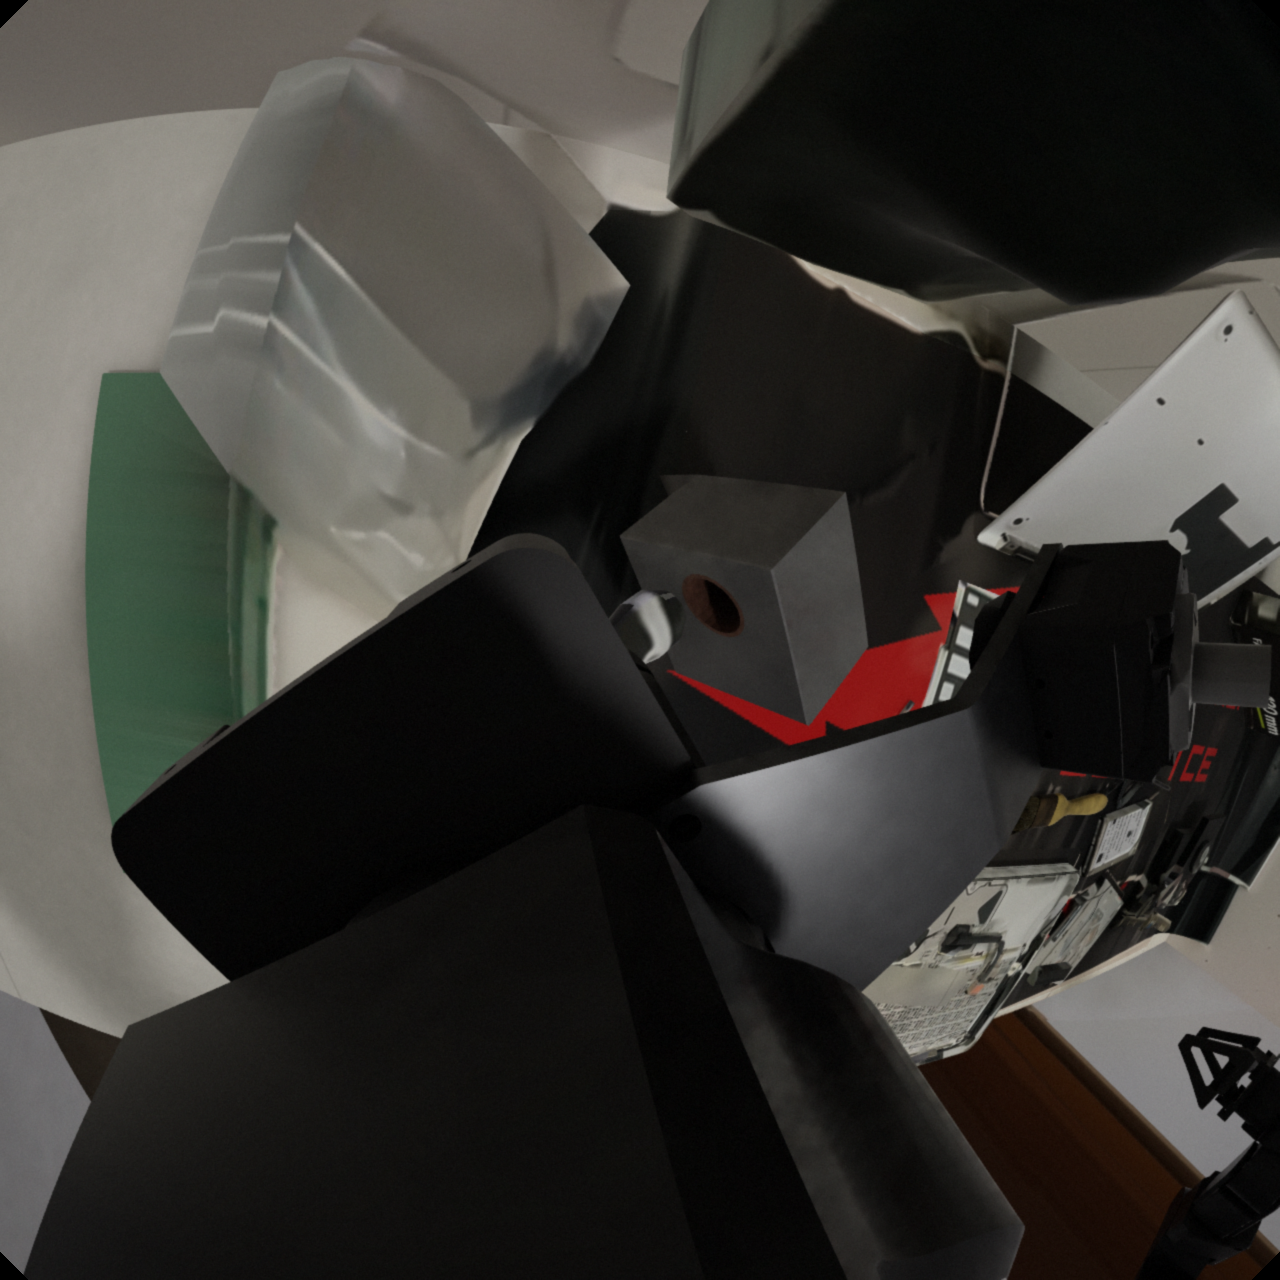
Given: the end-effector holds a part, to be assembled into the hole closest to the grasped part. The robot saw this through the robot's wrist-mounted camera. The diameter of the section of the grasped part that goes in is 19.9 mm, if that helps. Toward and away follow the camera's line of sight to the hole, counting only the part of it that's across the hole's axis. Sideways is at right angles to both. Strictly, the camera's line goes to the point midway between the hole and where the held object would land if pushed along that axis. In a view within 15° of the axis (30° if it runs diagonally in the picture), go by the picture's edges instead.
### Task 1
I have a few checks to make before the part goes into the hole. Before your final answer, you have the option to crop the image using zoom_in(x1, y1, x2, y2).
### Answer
zoom_in(620, 500, 800, 680)
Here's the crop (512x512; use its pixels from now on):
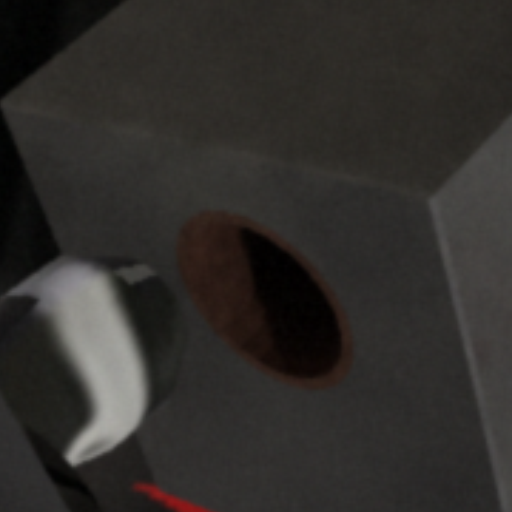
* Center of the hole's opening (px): x=262, y=302
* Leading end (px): x=139, y=308
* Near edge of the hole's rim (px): x=303, y=266
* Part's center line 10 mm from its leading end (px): x=78, y=356
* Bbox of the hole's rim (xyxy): [186, 222, 341, 378]
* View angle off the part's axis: 56 degrees
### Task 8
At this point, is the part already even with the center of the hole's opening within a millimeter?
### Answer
No
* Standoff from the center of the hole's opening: 12.5 mm
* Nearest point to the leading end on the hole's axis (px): x=194, y=369
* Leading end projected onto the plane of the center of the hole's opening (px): x=209, y=243
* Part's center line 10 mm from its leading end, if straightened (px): x=80, y=364
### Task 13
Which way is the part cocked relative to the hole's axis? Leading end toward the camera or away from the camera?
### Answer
Away
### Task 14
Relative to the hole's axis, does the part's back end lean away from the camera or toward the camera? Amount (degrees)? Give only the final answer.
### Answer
Toward, 6 degrees
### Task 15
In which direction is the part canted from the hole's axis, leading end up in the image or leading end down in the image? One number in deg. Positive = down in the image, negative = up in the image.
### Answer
4
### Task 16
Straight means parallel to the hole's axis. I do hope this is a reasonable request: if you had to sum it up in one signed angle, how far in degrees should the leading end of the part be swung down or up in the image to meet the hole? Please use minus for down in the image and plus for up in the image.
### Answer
+4°
